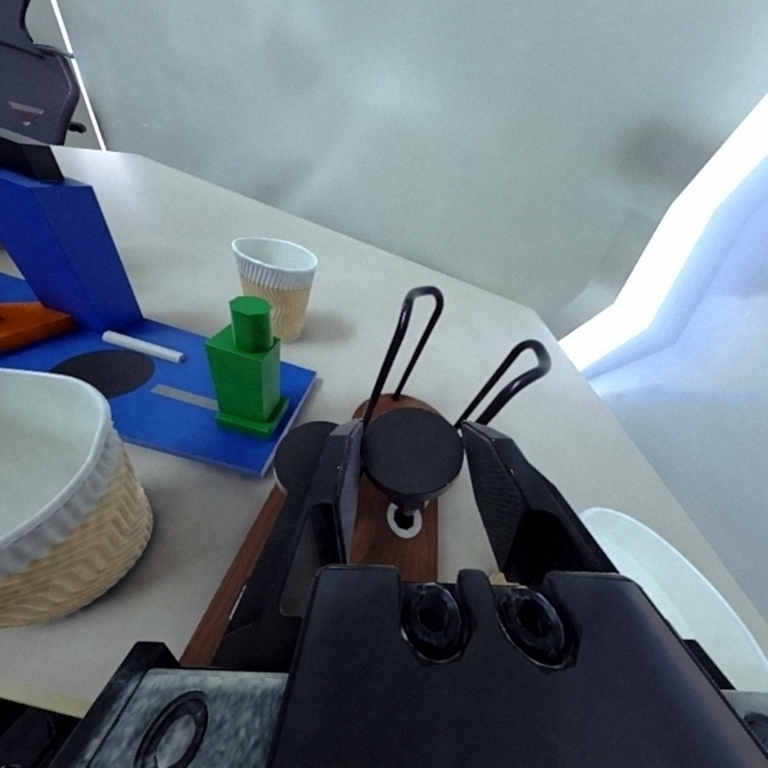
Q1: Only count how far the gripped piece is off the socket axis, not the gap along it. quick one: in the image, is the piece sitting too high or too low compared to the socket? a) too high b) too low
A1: a

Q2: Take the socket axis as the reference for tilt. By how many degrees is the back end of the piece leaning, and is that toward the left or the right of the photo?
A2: 19°, toward the left.

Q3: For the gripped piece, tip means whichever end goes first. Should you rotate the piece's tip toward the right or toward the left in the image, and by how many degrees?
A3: Toward the left, 19°

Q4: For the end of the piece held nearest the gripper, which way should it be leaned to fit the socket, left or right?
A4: right

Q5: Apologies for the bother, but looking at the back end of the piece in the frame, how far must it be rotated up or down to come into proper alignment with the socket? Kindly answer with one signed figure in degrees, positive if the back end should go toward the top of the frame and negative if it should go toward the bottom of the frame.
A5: -2°
